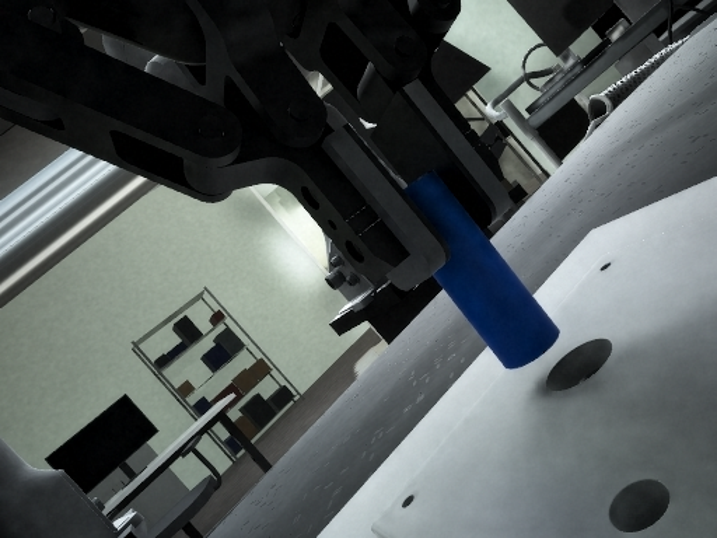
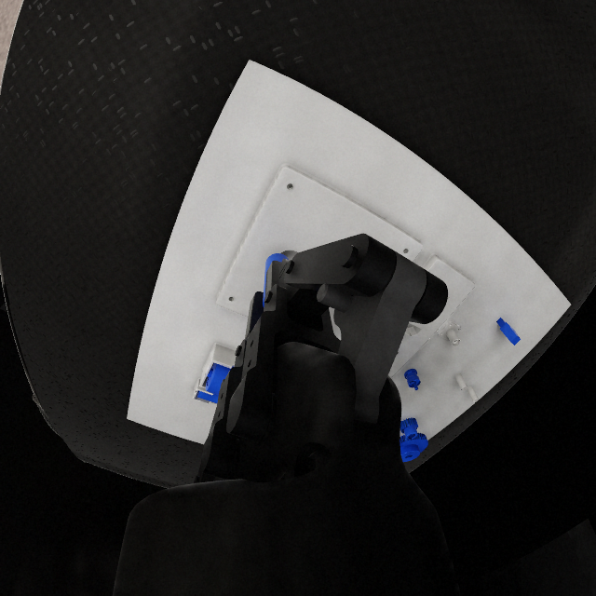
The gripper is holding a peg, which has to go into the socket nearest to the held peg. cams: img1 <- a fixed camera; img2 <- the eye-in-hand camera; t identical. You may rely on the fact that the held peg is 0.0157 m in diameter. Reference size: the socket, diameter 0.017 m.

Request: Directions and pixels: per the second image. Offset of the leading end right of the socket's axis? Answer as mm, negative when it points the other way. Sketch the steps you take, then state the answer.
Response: Leading end at (277, 264), socket at (289, 262)
Gap along the axis ≈ 6.8 mm
Pushed straight in, it lands at (277, 259)
Its miss has a component of 11.9 px left
Scale that way ≈ 1.51 px/mm
Offset = 11.9 / 1.51 = 7.9 mm
So: -7.9
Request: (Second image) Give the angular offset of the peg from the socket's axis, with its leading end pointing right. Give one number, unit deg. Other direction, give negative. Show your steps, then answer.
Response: Leading end at (277, 264)
10 mm back along its center line: (277, 270)
If it were straight, that would be at (277, 272)
The difference has a component of 0.3 px right
At about 1.63 px/mm, that's 0.3 / 1.63 = 0.2 mm
Its rear end leans asin(0.2 / 10) = 1° that way, so its leading end points left
So: -1
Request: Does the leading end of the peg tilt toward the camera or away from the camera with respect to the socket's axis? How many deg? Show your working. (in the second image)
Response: If it were straight, the peg would be seen about 28° from end-on
It's seen about 24° from end-on
Its rear end leans 28 - 24 = 4° toward the camera, so its leading end points away from the camera
So: Away, 4 deg
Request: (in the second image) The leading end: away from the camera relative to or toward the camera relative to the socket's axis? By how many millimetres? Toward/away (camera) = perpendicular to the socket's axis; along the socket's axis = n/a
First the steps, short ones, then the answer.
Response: The second image: leading end at (277, 264), socket at (289, 262)
The first image: leading end at (532, 349), socket at (577, 363)
Let g be the gap along the axis, d the offset away from the second image's camera, and s the offset to the right in the second image
s ≈ -7.9 mm
In the second image it looks 1.0 mm out along the axis: 0.47 g + 0.88 d + 0.04 s = 1.0
In the first image it looks 8.5 mm out along the axis: 0.92 g - 0.34 d - 0.19 s = 8.5
Solving: g = 6.8 mm, d = -2.1 mm
So: Toward, 2.1 mm
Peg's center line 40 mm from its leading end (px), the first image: (430, 219)
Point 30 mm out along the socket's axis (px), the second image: (291, 286)
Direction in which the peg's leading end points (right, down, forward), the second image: [-0.07, -0.50, 0.86]
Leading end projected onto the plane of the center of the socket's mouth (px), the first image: (551, 371)
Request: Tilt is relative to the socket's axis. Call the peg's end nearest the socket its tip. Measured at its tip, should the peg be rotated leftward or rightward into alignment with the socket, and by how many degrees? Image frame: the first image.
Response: Rightward, 3°
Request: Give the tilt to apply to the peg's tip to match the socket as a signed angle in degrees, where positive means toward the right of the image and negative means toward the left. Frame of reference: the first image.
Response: +3°
